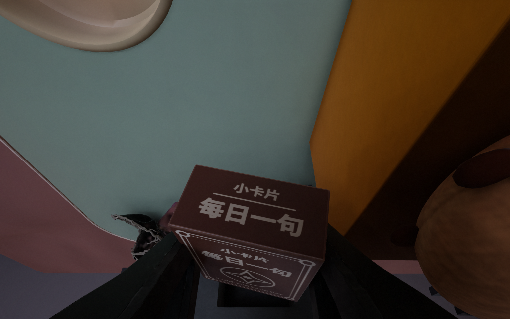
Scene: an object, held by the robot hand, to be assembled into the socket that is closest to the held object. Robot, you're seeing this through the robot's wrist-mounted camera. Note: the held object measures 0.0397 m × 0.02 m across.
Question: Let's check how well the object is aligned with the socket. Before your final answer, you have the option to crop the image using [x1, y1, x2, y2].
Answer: [140, 119, 340, 319]
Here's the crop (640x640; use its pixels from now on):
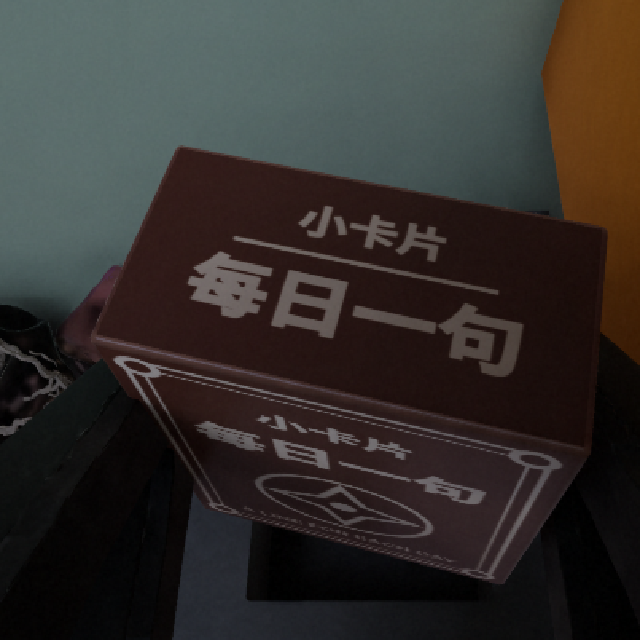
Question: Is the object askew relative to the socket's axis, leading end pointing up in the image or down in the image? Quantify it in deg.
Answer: up, 2.0°
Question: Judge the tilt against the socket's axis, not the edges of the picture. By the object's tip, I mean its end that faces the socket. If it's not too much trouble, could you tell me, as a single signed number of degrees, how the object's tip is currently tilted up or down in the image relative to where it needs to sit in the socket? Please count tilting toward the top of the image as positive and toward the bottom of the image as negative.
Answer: +2.0°
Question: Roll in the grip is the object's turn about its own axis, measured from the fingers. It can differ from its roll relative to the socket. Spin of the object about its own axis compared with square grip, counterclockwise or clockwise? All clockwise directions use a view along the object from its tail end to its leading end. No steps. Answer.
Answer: clockwise
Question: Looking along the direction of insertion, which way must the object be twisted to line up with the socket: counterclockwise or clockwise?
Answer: counterclockwise
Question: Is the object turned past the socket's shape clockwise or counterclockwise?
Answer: clockwise
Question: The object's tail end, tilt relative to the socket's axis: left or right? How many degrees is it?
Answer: right, 0.6°
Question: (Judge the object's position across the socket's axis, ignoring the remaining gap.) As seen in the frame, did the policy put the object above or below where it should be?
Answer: Below
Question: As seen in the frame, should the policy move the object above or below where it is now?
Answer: Above
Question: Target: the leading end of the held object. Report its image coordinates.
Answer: (367, 467)
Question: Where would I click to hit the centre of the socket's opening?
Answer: (369, 528)
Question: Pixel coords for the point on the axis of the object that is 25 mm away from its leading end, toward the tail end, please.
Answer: (364, 403)
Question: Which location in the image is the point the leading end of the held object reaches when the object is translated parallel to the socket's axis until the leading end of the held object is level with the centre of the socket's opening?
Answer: (373, 555)
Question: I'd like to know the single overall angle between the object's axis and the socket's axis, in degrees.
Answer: 2.1°
